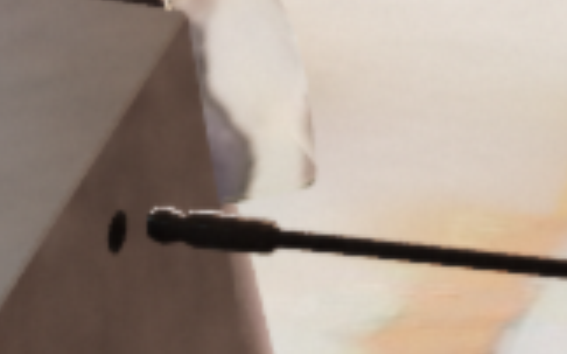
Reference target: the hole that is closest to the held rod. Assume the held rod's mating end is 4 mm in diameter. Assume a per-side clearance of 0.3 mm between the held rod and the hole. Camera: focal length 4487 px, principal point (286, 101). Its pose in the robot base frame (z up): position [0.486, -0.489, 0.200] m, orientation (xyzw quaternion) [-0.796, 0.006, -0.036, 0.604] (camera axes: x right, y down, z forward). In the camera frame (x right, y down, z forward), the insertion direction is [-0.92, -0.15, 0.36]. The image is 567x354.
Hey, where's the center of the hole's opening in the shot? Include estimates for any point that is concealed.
(117, 232)
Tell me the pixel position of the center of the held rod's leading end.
(148, 224)
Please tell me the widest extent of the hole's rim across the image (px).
45 px
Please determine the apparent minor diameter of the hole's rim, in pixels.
17 px
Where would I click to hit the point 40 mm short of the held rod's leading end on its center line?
(522, 264)
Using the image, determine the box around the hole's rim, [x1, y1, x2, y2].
[108, 210, 126, 254]
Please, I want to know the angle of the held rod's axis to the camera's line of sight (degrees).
67 deg
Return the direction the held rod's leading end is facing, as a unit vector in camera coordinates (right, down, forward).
[-0.93, -0.09, 0.36]
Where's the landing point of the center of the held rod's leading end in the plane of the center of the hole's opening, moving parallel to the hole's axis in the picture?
(93, 214)
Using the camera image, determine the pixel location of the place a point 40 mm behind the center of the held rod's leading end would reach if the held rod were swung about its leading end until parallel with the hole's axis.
(518, 288)
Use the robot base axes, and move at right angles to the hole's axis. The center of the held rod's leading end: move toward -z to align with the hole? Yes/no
Yes
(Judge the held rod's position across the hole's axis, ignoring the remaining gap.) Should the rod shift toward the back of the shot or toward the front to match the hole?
Toward the back
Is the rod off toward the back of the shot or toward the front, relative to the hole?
Toward the front
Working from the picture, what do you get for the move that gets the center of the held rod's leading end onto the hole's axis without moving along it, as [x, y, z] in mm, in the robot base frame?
[2.7, 5.6, -3.6]
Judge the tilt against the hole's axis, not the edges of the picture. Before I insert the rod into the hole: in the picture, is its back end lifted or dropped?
Lifted
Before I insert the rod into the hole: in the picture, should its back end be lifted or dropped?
Dropped
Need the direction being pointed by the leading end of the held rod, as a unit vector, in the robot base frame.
[-0.91, 0.42, -0.06]
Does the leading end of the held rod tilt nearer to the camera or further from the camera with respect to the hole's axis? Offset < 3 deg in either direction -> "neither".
neither
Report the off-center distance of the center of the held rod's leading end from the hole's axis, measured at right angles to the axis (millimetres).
7.2 mm
